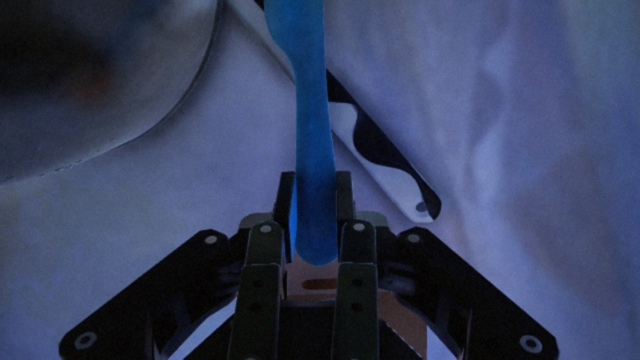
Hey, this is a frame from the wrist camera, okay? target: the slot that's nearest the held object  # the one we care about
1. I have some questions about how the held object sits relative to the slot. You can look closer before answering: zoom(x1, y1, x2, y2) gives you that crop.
zoom(170, 50, 440, 320)
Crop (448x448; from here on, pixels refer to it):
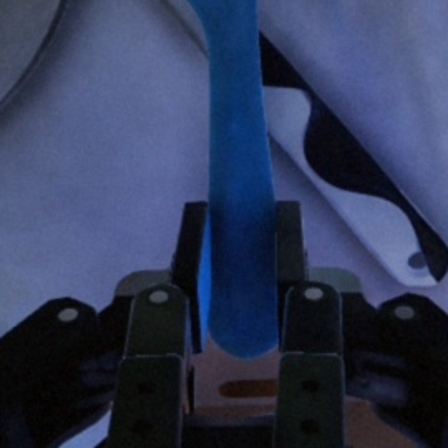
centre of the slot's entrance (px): (260,388)
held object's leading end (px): (247,358)
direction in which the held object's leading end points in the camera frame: [0.04, 0.97, 0.24]
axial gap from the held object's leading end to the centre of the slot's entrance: 9.2 mm
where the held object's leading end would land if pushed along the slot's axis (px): (249,387)
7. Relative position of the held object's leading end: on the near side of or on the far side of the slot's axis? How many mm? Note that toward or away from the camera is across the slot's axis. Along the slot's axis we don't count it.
far side, 0.6 mm
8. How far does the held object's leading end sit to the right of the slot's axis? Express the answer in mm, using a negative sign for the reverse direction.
-3.2
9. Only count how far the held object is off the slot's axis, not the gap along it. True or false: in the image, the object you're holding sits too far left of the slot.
True
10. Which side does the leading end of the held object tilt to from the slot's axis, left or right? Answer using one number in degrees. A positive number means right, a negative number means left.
-1
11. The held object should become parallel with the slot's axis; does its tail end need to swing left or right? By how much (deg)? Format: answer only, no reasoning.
left, 1 degree
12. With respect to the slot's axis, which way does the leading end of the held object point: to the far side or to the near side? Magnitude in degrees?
near side, 2 degrees
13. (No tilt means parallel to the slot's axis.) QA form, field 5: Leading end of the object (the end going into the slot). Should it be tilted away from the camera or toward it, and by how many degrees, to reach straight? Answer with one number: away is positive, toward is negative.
2°
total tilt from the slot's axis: 2 degrees
